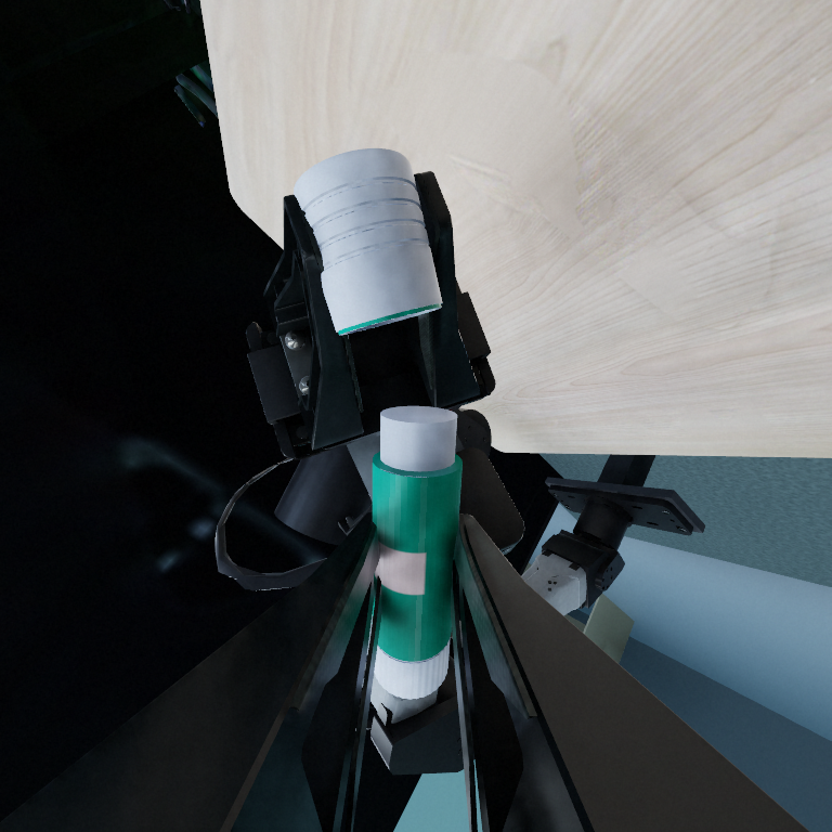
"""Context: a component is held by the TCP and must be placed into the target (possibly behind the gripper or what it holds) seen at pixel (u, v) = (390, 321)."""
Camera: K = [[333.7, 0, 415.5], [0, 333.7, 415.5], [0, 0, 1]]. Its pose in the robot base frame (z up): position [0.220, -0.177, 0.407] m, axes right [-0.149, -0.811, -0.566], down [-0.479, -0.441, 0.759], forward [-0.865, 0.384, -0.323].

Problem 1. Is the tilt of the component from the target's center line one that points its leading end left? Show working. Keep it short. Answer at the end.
Leading end at (419, 413)
50 mm back along its center line: (413, 579)
If it were straight, that would be at (461, 571)
The difference has a component of 48.3 px left
At about 3.39 px/mm, that's 48.3 / 3.39 = 14.2 mm
Its back end leans asin(14.2 / 50) = 16° that way, so its leading end points right
So: No
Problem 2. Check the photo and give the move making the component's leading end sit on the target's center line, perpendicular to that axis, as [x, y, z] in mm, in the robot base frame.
[3.2, -1.8, 2.8]
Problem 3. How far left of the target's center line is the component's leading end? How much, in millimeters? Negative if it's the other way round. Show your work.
Leading end at (419, 413), target at (390, 321)
Gap along the axis ≈ 23.9 mm
Pushed straight in, it lands at (394, 321)
Its miss has a component of 3.8 px right
Scale that way ≈ 4.26 px/mm
Offset = 3.8 / 4.26 = 0.9 mm
So: -0.9
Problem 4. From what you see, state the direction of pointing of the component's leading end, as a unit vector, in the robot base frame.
[0.66, 0.32, -0.68]
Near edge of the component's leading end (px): (422, 423)
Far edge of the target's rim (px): (391, 322)
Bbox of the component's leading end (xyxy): [380, 406, 457, 423]
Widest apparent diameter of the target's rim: 94 px
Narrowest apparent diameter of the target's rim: 3 px
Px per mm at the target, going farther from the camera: 0.1
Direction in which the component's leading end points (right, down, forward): [0.03, -0.97, -0.23]
